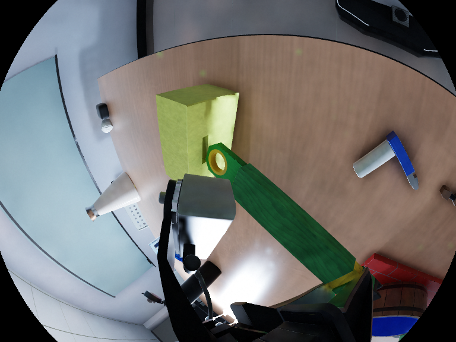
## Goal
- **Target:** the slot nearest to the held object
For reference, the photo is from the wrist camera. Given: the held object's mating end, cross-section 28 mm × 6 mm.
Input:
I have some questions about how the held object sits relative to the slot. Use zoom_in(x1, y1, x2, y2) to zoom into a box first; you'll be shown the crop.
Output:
zoom_in(150, 100, 320, 270)
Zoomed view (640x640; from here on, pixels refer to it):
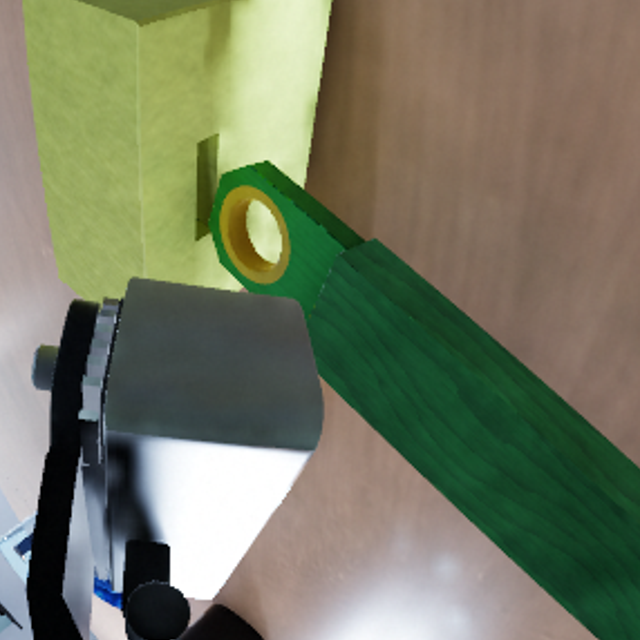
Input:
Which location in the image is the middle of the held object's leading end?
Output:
(223, 196)
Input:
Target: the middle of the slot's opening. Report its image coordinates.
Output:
(206, 189)
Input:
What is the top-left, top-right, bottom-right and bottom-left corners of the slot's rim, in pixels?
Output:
(197, 142), (219, 132), (214, 230), (195, 242)
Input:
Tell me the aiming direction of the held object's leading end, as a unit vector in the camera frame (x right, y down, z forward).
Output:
[-0.67, -0.62, 0.42]
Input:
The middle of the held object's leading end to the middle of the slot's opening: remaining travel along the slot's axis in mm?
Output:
7.2 mm
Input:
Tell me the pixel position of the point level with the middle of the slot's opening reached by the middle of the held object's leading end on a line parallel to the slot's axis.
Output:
(201, 183)
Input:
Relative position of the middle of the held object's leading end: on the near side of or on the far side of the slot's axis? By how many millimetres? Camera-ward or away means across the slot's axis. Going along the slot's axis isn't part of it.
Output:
3.0 mm to the near side
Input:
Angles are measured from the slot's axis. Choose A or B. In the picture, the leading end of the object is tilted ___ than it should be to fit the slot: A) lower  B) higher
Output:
B
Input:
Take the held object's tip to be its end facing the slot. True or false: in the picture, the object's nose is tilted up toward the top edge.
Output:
True
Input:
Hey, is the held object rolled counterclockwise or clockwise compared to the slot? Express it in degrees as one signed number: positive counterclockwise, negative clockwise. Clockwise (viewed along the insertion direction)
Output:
-8.0
